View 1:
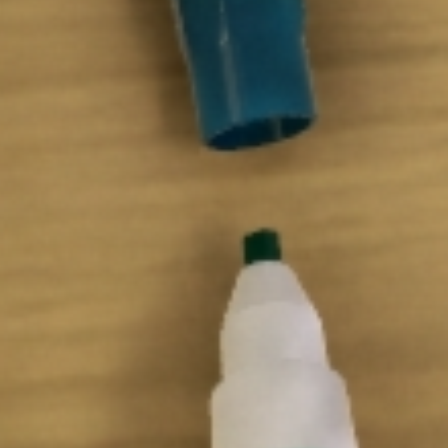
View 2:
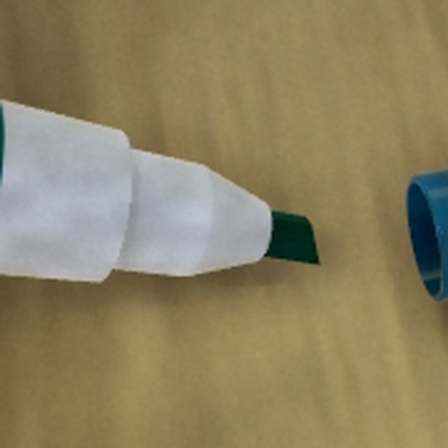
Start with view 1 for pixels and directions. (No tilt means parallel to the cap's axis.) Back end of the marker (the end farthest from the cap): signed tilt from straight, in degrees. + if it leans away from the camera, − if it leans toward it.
-25.6°

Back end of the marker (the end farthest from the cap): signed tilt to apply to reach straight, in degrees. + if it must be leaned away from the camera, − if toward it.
25.6°

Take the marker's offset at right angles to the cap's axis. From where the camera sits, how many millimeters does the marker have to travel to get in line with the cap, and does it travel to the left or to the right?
1.6 mm, to the right

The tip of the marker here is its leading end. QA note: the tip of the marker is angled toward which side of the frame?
Right

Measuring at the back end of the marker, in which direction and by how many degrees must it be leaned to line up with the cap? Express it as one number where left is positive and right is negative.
-2.8°
